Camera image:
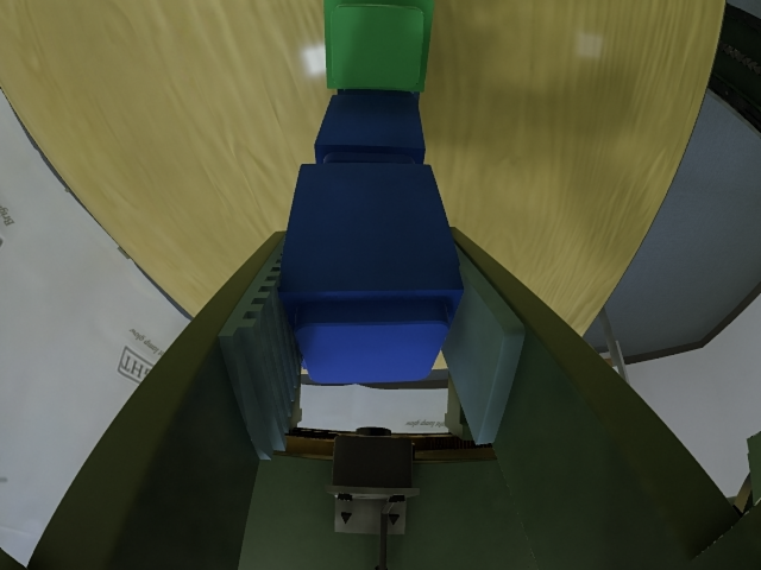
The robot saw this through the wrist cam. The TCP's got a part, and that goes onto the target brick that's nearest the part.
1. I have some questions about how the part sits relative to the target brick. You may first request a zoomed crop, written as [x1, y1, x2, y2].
[150, 20, 520, 390]
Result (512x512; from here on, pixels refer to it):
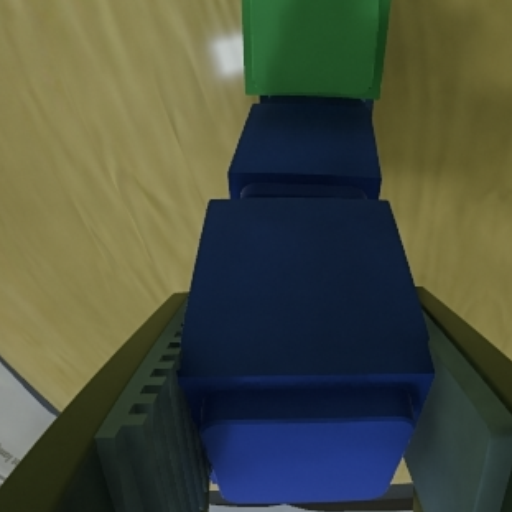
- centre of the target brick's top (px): (301, 246)
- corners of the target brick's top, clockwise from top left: (235, 194), (370, 199), (357, 292), (244, 288)
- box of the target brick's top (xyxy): [235, 194, 370, 292]
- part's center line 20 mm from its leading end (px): (300, 342)
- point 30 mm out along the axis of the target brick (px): (293, 356)
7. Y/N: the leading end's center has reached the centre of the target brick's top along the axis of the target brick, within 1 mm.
no
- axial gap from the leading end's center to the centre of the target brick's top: 1.06 cm
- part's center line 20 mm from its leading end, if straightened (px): (291, 345)
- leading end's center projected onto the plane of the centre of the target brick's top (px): (300, 232)
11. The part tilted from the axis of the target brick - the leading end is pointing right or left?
left
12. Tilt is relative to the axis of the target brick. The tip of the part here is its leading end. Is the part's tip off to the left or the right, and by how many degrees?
The left, 4°
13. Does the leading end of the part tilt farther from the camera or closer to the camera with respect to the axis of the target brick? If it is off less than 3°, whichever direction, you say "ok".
ok
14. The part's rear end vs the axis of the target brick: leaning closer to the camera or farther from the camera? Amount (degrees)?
2° closer
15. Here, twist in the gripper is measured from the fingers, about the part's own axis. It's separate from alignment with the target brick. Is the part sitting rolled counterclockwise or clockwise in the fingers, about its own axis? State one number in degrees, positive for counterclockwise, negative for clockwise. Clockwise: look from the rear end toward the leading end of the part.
-1
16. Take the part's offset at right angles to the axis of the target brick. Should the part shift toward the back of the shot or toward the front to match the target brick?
Toward the back
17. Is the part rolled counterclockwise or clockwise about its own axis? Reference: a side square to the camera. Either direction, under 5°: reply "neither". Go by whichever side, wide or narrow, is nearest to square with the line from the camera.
neither
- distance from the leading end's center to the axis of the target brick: 0.40 cm
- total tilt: 5°
